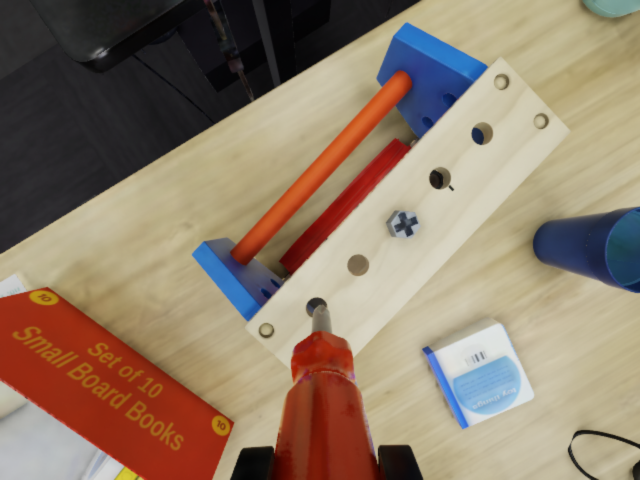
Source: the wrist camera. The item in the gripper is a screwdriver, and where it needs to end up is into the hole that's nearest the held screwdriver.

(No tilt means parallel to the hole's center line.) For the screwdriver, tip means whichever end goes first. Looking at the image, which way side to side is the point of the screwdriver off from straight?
Right
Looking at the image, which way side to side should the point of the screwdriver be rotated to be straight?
Left
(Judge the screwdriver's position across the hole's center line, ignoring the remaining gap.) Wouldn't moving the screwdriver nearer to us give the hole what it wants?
No
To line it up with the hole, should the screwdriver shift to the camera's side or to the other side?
the other side
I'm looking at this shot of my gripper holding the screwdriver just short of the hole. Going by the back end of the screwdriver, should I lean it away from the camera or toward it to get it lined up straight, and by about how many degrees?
Toward the camera, 3.7°
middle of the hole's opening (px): (316, 308)
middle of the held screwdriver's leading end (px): (321, 307)
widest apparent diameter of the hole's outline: 22 px
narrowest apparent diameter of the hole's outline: 21 px
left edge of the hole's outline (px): (306, 309)
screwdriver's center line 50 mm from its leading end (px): (322, 355)
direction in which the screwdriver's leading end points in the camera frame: [-0.01, -0.13, 0.99]
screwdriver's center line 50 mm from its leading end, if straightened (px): (325, 347)
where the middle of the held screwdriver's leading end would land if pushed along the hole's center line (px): (320, 299)
